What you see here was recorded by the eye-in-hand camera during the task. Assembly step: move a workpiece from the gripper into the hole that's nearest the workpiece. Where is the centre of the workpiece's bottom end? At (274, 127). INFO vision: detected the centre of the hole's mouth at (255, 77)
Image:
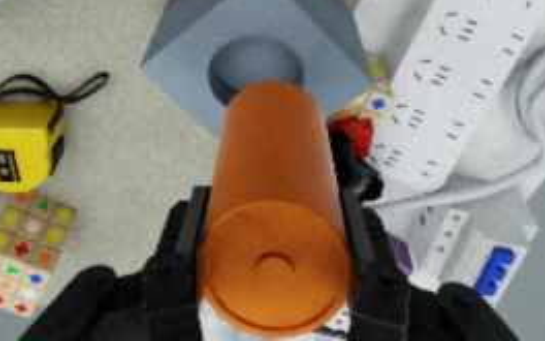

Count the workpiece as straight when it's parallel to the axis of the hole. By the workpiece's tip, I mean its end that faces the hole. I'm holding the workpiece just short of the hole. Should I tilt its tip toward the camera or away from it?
Toward the camera.
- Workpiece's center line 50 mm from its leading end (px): (274, 202)
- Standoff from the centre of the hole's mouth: 37.9 mm
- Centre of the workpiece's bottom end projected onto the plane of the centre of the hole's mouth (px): (274, 77)
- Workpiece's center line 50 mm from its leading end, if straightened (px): (274, 223)
